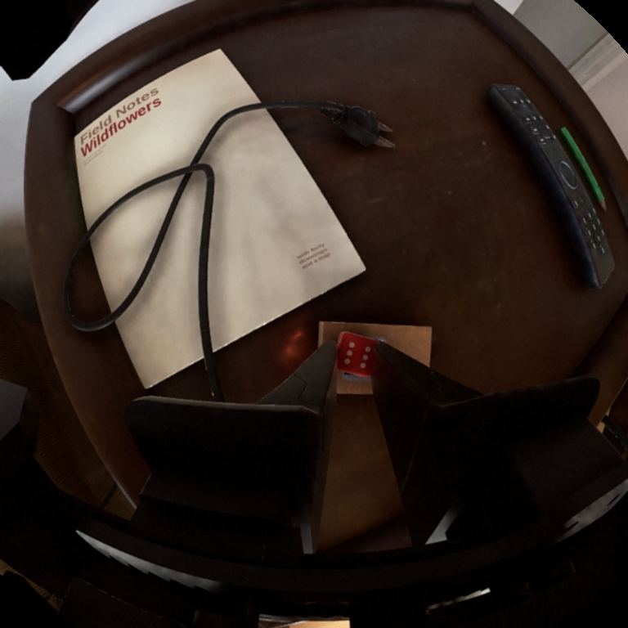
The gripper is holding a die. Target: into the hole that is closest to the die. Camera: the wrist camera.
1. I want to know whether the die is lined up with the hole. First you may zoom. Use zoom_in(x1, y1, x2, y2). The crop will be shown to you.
zoom_in(270, 290, 400, 420)
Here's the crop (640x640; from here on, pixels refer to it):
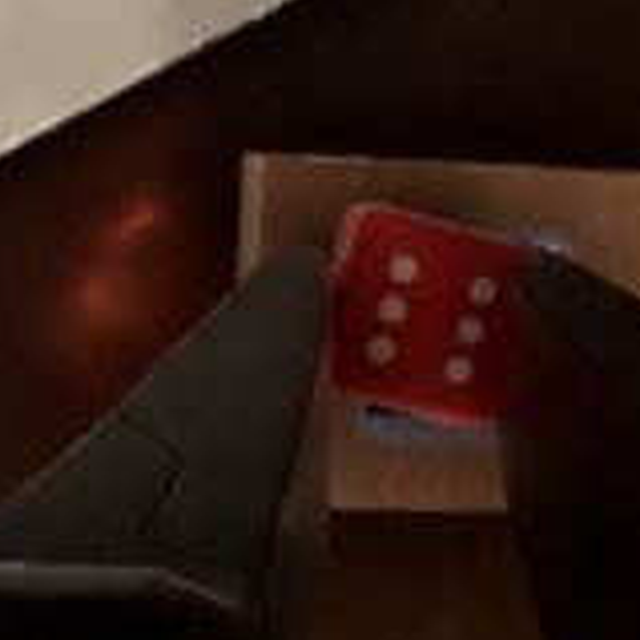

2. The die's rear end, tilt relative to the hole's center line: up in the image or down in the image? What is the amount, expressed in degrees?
1.3 degrees up

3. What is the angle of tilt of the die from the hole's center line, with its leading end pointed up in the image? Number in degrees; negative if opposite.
-1.3

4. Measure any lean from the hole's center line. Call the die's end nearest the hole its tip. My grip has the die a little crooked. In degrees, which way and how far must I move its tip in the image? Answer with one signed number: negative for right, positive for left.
2.7°

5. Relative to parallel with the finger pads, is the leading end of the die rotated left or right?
Left

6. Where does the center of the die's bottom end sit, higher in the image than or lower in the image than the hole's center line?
Higher

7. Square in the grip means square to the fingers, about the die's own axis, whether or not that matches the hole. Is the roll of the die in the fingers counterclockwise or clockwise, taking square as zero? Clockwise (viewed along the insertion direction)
Clockwise

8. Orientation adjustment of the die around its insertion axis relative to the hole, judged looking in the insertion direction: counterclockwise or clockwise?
counterclockwise

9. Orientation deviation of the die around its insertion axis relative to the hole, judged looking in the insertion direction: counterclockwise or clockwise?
clockwise

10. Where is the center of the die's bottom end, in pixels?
[404, 304]

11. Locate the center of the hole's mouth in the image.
[465, 338]

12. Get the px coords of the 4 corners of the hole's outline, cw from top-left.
[374, 235], [565, 242], [552, 436], [362, 433]

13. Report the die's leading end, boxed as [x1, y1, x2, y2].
[298, 198, 507, 407]

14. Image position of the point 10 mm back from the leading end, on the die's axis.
[423, 315]

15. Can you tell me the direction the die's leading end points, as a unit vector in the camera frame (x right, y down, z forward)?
[-0.01, 0.05, 1.00]

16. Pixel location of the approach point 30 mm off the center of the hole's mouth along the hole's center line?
[575, 397]

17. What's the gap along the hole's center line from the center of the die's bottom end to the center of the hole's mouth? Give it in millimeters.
1.3 mm

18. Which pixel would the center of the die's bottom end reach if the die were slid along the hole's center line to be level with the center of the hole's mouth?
[401, 303]

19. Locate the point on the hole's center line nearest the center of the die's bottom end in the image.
[469, 340]

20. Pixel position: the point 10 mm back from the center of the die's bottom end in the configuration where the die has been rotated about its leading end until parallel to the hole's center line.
[429, 318]
